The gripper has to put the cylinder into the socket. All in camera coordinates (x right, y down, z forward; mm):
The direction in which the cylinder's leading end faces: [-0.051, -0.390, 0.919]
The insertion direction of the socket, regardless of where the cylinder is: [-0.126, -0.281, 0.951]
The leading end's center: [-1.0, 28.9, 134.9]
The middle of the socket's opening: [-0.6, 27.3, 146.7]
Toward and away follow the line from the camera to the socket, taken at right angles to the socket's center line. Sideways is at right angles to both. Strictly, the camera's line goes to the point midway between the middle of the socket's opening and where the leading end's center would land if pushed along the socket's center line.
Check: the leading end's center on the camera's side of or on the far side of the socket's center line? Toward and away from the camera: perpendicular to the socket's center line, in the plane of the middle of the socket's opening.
Camera's side
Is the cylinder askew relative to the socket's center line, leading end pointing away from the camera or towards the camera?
Towards
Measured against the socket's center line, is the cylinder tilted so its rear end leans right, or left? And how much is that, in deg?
Left, 6°
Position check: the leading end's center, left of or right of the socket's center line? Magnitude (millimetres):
Left, 1.4 mm
